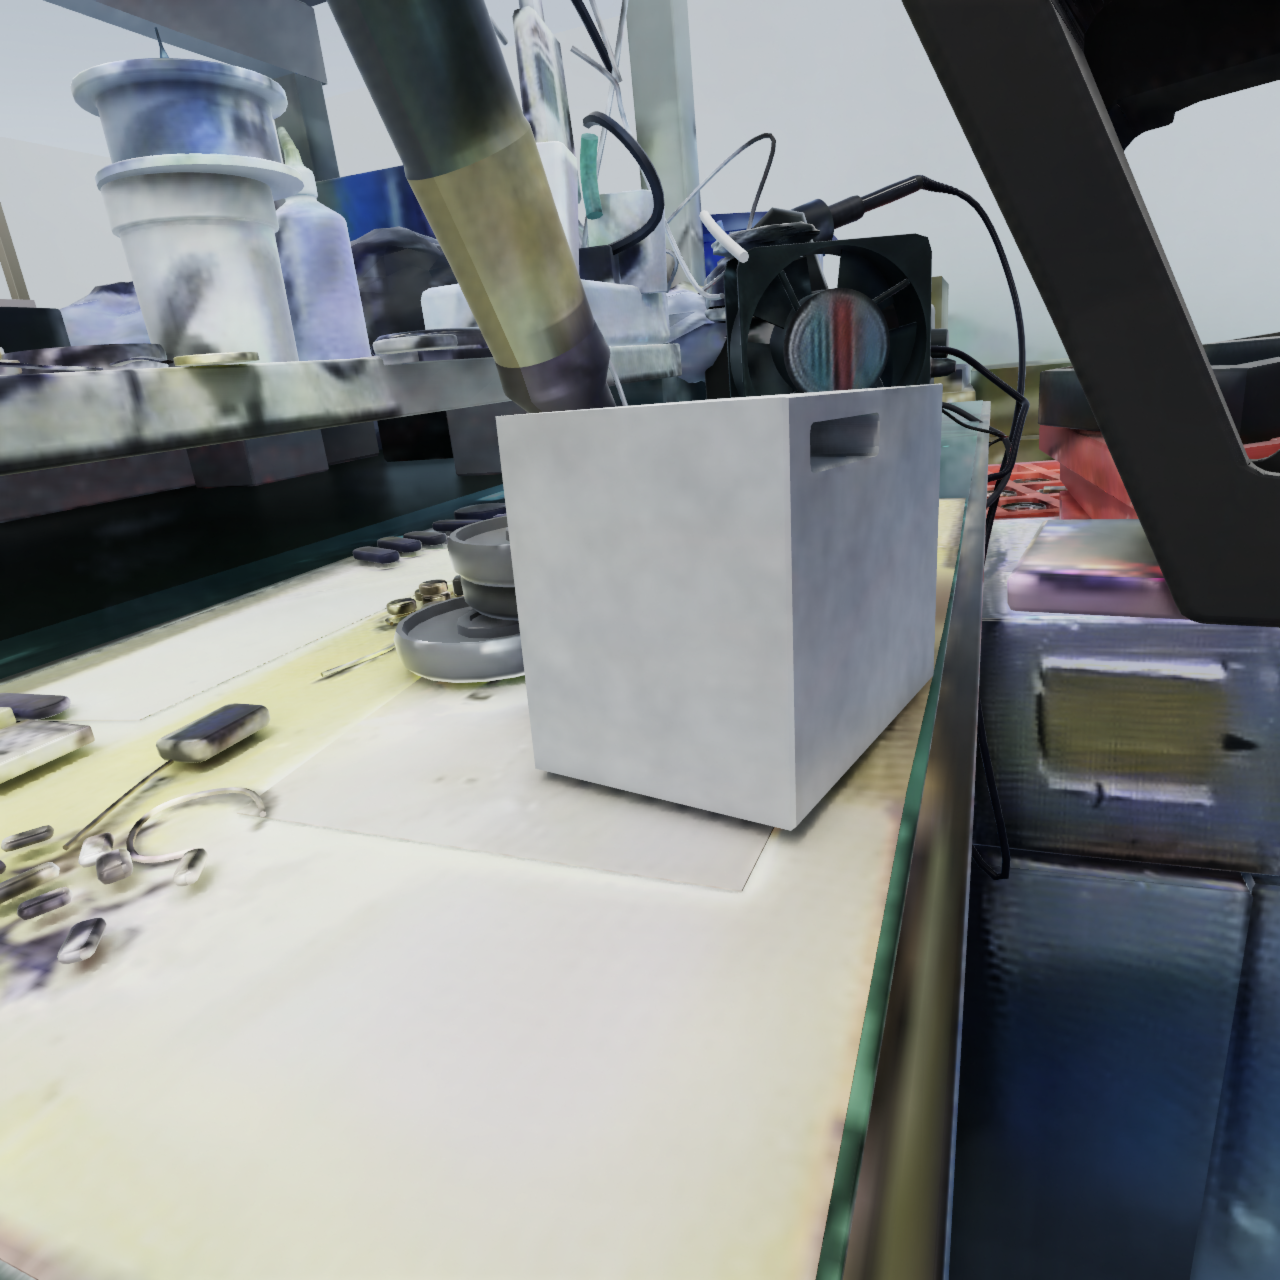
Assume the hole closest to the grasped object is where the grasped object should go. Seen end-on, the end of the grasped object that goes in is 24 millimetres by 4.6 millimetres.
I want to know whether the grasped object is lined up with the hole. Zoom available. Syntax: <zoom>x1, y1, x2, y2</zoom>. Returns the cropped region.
<zoom>730, 280, 1210, 760</zoom>
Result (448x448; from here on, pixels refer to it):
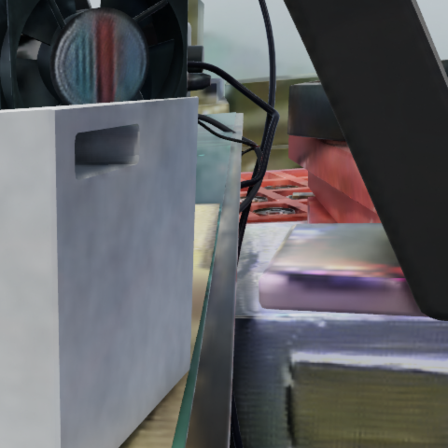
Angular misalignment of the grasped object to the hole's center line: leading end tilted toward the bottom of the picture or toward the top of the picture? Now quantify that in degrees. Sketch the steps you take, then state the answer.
Leading end at [275, 263]
10 mm back along its center line: [359, 264]
If it were straight, that would be at [359, 266]
The difference has a component of 2.2 px toward the top of the picture
At about 7.83 px/mm, that's 2.2 / 7.83 = 0.3 mm
Its back end leans asin(0.3 / 10) = 2° that way, so its leading end points toward the bottom of the picture
So: 2° down
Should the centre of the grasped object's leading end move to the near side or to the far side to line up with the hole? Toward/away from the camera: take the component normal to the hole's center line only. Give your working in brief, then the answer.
Leading end at [275, 263], hole at [110, 149]
Gap along the axis ≈ 21.3 mm
Pushed straight in, it lands at [121, 256]
Its miss has a component of 16.8 px to the far side
Scale that way ≈ 2.37 px/mm
Offset = 16.8 / 2.37 = 7.1 mm
So: near side
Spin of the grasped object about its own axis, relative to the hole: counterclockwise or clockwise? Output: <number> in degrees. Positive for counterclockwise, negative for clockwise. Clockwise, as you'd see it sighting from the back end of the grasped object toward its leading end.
8
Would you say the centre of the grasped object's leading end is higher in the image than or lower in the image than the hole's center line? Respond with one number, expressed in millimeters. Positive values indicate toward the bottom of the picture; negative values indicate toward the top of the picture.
15.2
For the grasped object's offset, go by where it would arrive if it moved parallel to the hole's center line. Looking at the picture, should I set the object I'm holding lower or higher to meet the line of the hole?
higher
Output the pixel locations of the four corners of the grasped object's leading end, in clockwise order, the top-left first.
[290, 221], [290, 251], [256, 311], [256, 276]
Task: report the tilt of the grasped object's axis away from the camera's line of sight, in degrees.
81
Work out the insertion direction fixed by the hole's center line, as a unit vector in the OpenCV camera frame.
[-0.83, -0.10, 0.55]
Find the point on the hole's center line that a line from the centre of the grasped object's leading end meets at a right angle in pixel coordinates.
[275, 144]
